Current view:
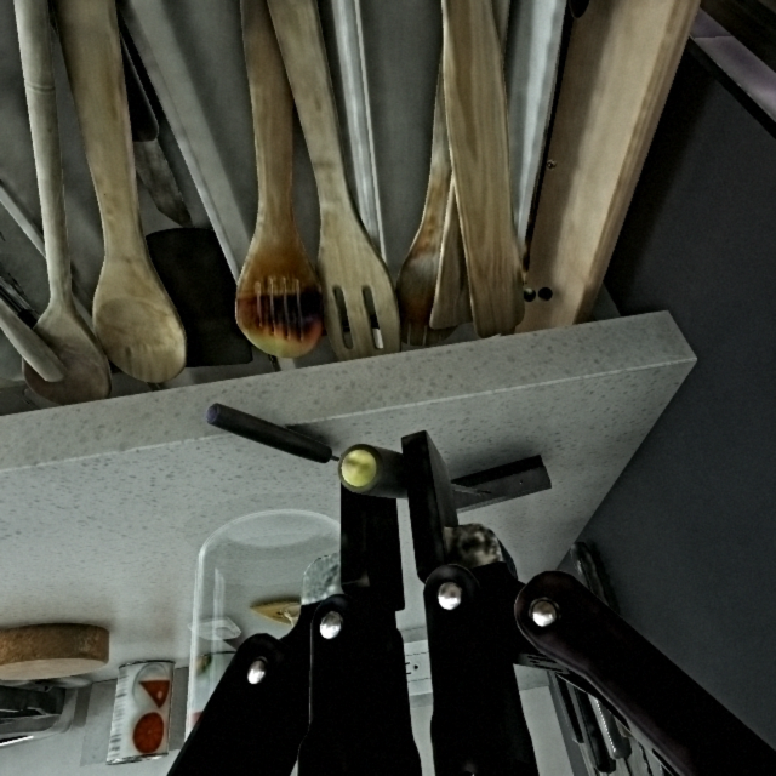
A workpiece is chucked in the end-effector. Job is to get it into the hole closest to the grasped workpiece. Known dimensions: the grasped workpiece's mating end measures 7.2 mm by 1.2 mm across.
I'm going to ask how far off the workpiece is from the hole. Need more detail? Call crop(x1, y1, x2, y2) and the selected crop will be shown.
crop(420, 420, 550, 550)
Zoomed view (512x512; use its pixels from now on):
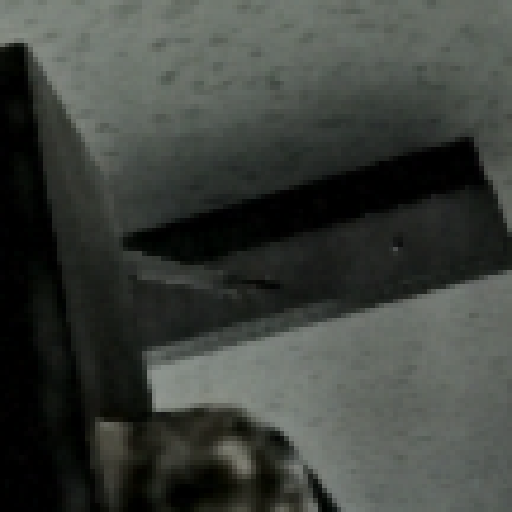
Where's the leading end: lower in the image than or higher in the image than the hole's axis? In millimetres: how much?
lower, 0.7 mm
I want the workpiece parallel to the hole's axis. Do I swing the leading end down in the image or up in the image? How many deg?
down, 3°
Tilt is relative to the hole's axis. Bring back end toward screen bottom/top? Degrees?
Toward screen top, 3°
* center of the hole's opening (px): [244, 286]
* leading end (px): [259, 289]
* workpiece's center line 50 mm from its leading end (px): [213, 280]
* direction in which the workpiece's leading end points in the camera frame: [0.30, 0.21, 0.93]
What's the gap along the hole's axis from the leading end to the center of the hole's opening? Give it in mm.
Hard to tell when looking along the axis: about 0 to 30 mm. A look from the side would help.
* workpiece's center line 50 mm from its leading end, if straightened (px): [213, 259]
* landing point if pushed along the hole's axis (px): [261, 290]
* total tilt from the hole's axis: 3°
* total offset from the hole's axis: 2.8 mm
